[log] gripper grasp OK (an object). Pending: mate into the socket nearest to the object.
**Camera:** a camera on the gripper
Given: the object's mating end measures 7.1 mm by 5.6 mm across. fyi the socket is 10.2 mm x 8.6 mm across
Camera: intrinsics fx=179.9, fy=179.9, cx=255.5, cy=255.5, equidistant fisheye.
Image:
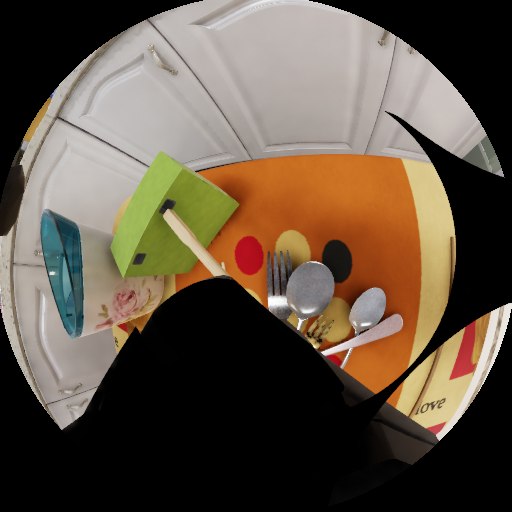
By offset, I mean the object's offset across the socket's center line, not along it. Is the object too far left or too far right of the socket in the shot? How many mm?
Left, 2 mm
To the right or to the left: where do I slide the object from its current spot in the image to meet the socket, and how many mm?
To the right, 2 mm
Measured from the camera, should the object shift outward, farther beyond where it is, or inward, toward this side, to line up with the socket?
Outward
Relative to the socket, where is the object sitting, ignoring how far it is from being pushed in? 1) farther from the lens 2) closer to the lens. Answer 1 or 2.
2
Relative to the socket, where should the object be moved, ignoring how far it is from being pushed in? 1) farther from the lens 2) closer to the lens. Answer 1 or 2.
1
